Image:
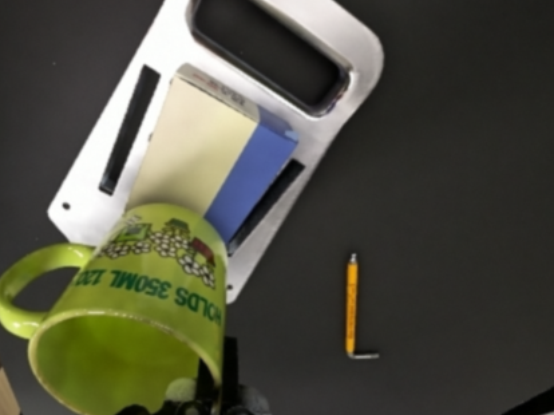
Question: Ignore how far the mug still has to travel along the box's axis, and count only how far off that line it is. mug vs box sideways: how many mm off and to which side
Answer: 3.2 mm, right

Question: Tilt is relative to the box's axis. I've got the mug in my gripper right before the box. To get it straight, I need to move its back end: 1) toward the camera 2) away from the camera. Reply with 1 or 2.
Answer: 2

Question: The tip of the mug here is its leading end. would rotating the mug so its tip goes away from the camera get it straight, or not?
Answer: no

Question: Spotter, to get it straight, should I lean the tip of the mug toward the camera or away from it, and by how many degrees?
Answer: Toward the camera, 4°
